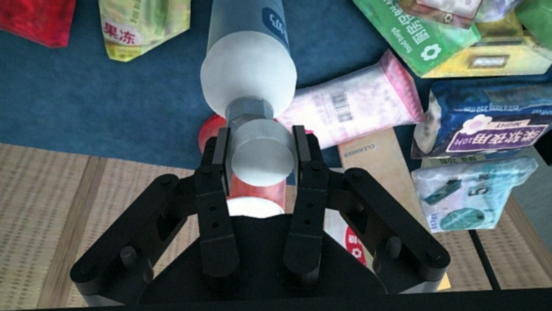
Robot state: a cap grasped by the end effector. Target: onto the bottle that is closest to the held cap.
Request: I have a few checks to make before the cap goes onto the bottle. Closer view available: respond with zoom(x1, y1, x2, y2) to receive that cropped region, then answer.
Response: zoom(190, 70, 310, 190)
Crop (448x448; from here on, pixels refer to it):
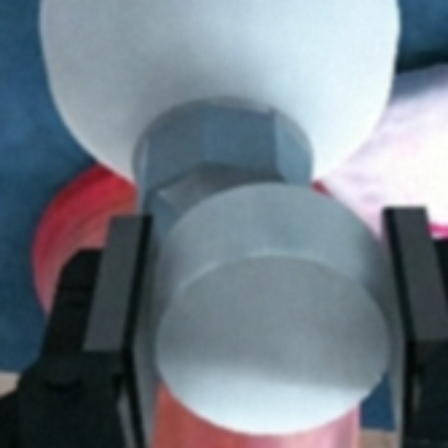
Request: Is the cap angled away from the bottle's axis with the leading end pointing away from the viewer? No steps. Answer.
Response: yes
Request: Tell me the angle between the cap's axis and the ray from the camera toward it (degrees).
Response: 37
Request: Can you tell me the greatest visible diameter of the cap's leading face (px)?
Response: 229
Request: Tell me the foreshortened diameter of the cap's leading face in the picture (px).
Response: 183
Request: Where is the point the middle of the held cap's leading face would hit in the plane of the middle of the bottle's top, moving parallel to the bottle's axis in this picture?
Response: (266, 207)
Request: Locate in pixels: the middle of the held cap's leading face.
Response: (270, 280)
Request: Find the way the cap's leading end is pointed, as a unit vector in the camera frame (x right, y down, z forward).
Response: [-0.05, -0.62, 0.78]
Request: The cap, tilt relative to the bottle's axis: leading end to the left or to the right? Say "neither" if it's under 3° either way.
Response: neither
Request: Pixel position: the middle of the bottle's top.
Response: (224, 226)
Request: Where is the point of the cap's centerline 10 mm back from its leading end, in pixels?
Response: (271, 319)
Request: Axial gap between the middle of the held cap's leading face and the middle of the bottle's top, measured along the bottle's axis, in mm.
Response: 16.0 mm
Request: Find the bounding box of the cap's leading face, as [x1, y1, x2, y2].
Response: [155, 183, 383, 367]
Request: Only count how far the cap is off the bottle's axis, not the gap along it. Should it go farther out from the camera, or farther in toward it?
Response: Farther out from the camera, 4.3 mm.
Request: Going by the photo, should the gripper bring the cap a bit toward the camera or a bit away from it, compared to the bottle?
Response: A bit away from the camera, 4.3 mm.
